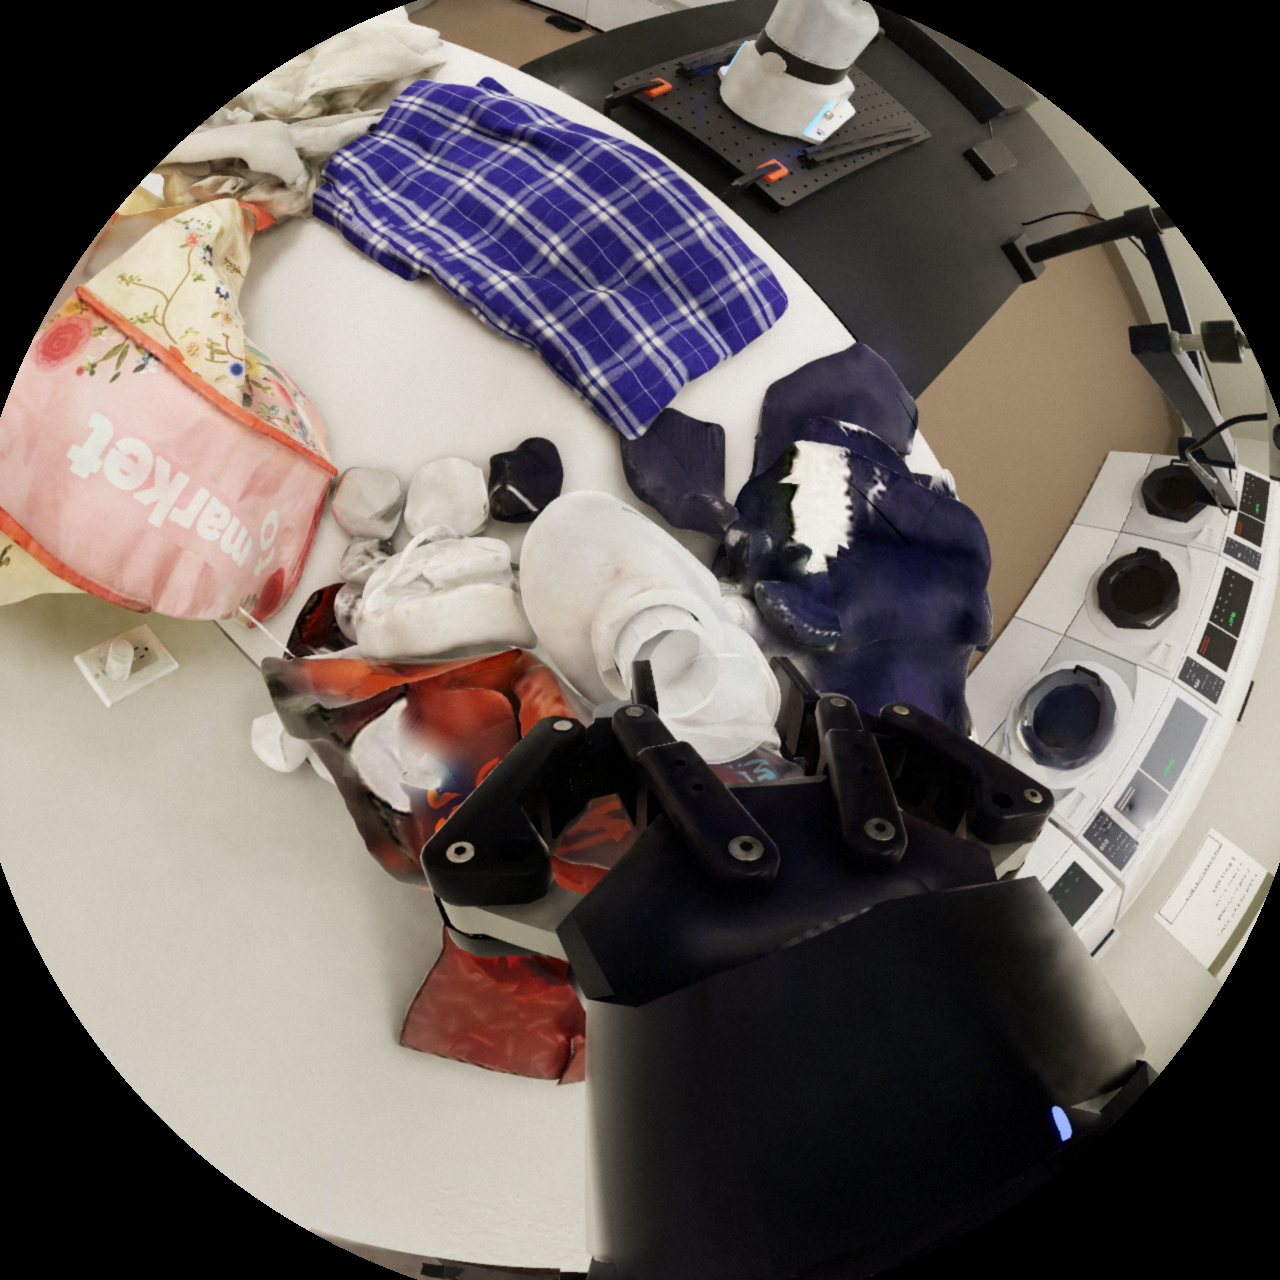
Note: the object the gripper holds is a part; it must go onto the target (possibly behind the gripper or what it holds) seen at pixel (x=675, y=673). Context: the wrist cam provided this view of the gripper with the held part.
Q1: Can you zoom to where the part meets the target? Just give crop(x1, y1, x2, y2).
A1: crop(590, 530, 840, 780)
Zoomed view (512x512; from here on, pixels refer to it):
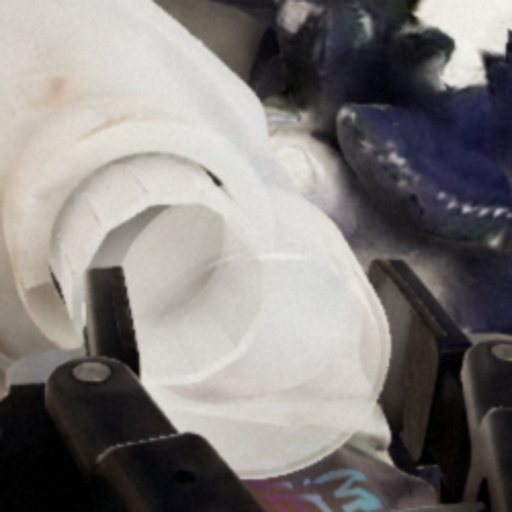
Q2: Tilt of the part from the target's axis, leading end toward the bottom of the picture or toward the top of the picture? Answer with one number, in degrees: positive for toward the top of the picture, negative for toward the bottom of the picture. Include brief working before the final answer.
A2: Leading end at [237, 302]
20 mm back along its center line: [257, 355]
If it were straight, that would be at [271, 346]
The difference has a component of 7.7 px toward the bottom of the picture
At about 5.52 px/mm, that's 7.7 / 5.52 = 1.4 mm
Its back end leans asin(1.4 / 20) = 4° that way, so its leading end points toward the top of the picture
=> 4
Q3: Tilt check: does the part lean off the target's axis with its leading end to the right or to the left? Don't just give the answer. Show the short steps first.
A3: Leading end at [237, 302]
20 mm back along its center line: [257, 355]
If it were straight, that would be at [271, 346]
The difference has a component of 12.7 px to the left
At about 5.77 px/mm, that's 12.7 / 5.77 = 2.2 mm
Its back end leans asin(2.2 / 20) = 6° that way, so its leading end points to the right
=> Right
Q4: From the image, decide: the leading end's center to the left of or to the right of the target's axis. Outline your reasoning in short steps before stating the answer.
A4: Leading end at [237, 302], target at [174, 293]
Gap along the axis ≈ 8.2 mm
Pushed straight on, it lands at [225, 286]
Its miss has a component of 50.6 px to the right
Scale that way ≈ 5.09 px/mm
Offset = 50.6 / 5.09 = 9.9 mm
=> Right
